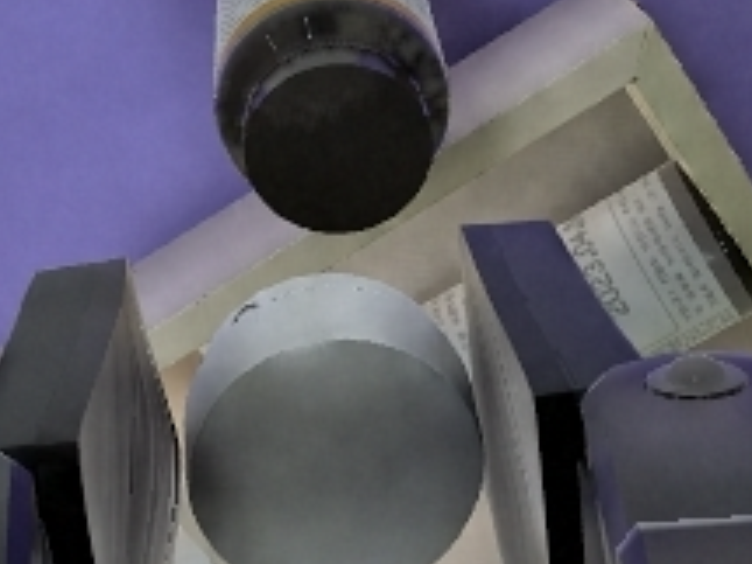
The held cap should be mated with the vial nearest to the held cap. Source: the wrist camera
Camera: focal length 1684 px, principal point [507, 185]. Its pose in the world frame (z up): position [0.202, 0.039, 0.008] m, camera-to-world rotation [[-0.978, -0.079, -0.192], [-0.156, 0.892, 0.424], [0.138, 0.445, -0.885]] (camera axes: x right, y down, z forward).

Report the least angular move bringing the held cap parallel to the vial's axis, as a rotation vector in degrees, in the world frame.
[-8, 0, 0]
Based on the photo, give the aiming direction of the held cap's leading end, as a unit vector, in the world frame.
[-0.01, 0.15, -0.99]
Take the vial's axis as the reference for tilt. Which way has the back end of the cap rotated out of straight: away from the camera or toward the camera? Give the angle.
Toward the camera, 8°
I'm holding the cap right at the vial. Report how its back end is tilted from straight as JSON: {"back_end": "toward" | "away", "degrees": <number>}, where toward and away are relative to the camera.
{"back_end": "toward", "degrees": 8}
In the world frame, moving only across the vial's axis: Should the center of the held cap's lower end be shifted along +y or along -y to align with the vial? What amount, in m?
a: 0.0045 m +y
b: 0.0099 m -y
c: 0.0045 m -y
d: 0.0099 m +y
c
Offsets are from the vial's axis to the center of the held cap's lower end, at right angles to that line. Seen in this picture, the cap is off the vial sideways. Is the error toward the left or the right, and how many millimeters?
Toward the left, 3.0 mm
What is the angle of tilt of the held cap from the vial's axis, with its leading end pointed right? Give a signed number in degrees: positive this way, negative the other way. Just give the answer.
-1
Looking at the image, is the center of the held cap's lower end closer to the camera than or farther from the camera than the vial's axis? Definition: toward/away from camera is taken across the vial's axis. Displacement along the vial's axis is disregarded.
farther
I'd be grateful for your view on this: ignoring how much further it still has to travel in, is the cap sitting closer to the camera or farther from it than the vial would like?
farther
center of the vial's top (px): [339, 151]
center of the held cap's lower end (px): [327, 394]
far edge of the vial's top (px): [346, 234]
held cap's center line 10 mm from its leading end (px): [335, 453]
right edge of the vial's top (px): [433, 142]
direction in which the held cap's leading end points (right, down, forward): [-0.15, -0.31, 0.94]
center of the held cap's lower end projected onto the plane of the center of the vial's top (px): [311, 191]
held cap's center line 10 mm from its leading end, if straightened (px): [333, 470]
